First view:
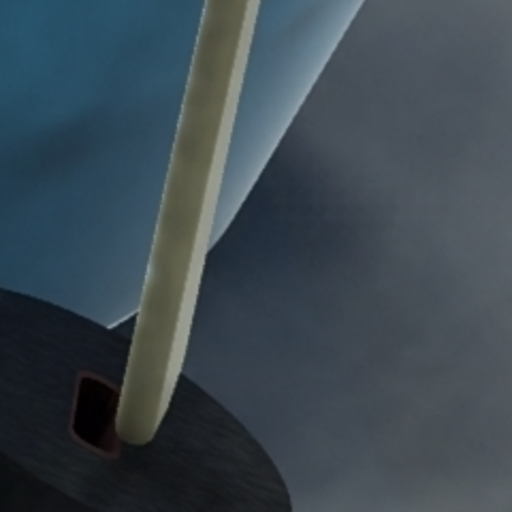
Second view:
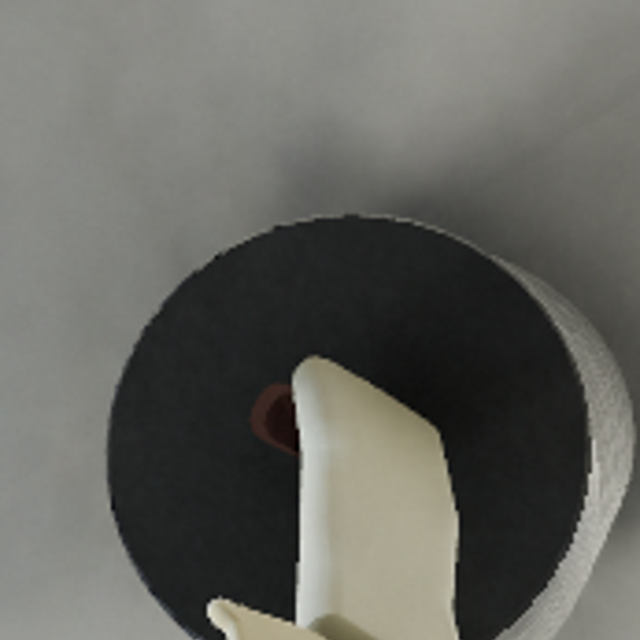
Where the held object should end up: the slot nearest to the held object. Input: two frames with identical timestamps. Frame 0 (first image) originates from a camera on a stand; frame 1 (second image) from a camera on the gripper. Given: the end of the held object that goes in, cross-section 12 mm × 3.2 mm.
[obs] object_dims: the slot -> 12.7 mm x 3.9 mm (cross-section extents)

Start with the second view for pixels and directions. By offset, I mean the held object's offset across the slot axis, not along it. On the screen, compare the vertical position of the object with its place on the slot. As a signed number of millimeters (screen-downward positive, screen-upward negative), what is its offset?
-2.8 mm
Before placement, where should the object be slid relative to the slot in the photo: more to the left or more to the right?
It should be slid more to the left.
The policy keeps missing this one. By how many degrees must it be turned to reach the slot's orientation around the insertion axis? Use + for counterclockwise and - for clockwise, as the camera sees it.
6°
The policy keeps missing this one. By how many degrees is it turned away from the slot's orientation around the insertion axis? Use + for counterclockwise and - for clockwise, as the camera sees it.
-6°
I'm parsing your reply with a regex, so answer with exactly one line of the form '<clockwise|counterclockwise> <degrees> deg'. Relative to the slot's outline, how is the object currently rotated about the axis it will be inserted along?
clockwise 6 deg
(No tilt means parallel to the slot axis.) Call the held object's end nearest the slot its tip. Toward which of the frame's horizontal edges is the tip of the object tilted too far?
Toward the top edge
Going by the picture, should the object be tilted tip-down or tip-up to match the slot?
tip-down
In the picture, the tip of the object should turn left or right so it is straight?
right
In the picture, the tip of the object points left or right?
left
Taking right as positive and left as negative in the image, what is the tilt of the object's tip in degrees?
-8°
